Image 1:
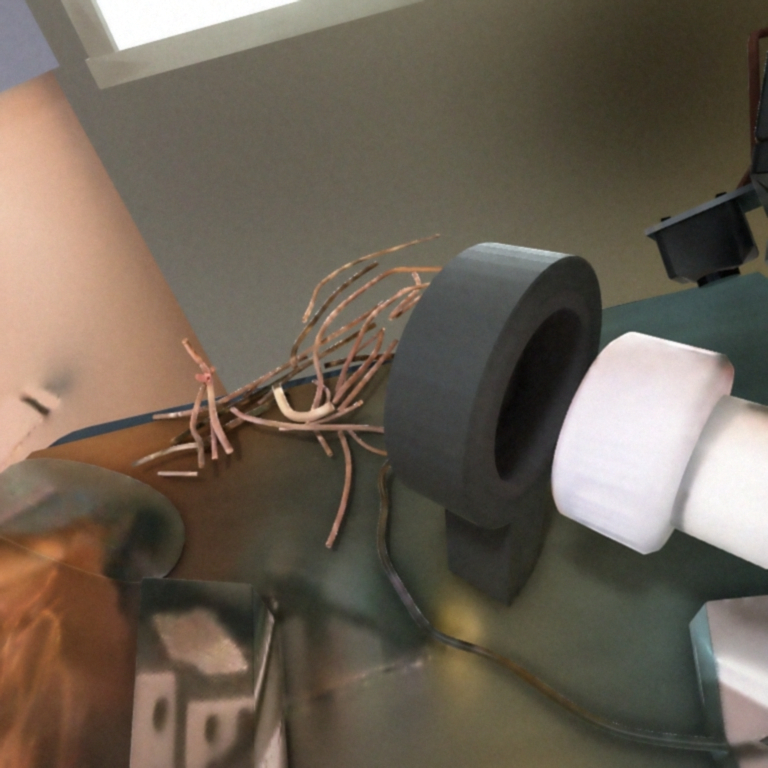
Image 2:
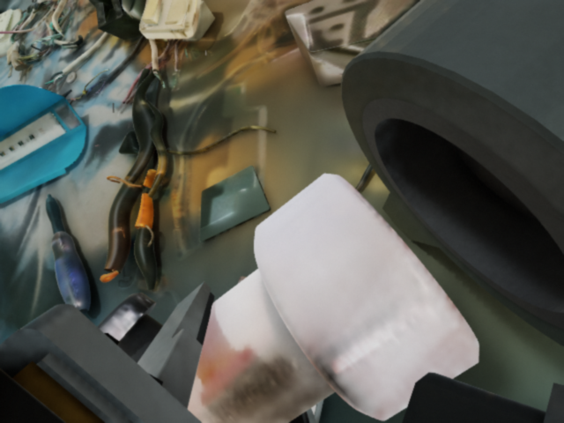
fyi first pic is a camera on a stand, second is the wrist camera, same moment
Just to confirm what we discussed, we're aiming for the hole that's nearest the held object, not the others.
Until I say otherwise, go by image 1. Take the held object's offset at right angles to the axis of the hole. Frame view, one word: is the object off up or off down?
down
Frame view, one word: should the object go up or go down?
up
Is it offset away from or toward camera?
Away
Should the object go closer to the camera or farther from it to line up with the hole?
Closer
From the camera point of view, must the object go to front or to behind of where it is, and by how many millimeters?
To front, 2.2 mm
